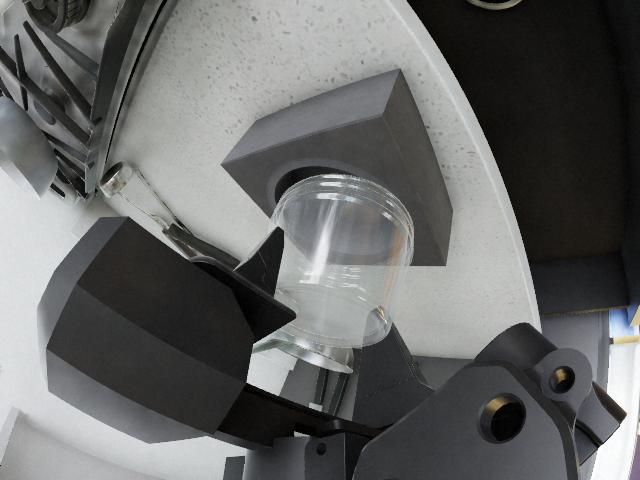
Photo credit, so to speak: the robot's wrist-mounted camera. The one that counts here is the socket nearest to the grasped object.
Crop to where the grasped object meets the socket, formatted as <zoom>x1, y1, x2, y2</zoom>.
<zoom>210, 100, 490, 380</zoom>
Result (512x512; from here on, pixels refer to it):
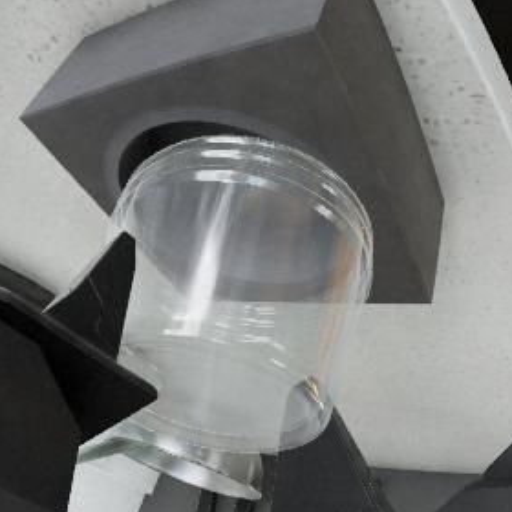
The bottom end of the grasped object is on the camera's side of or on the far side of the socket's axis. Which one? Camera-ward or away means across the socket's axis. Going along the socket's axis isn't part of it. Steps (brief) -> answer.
Leading end at (245, 233), socket at (230, 214)
Gap along the axis ≈ 8.4 mm
Pushed straight in, it lands at (252, 213)
Its miss has a component of 8.7 px towards the camera
Scale that way ≈ 1.67 px/mm
Offset = 8.7 / 1.67 = 5.2 mm
So: Camera's side
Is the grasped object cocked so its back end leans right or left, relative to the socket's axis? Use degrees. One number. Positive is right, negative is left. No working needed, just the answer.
5
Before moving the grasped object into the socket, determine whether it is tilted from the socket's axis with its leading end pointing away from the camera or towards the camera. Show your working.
If it were straight, the grasped object would be seen about 57° from end-on
It's seen about 48° from end-on
Its back end leans 57 - 48 = 9° towards the camera, so its leading end points away from the camera
So: Away
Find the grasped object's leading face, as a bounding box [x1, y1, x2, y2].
[127, 132, 370, 306]
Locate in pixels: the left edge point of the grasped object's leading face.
(127, 195)
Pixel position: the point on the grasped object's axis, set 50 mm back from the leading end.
(212, 364)
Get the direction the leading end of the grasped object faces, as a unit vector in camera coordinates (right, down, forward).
[0.23, -0.75, 0.62]
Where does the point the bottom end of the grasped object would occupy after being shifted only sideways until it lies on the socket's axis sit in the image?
(222, 232)
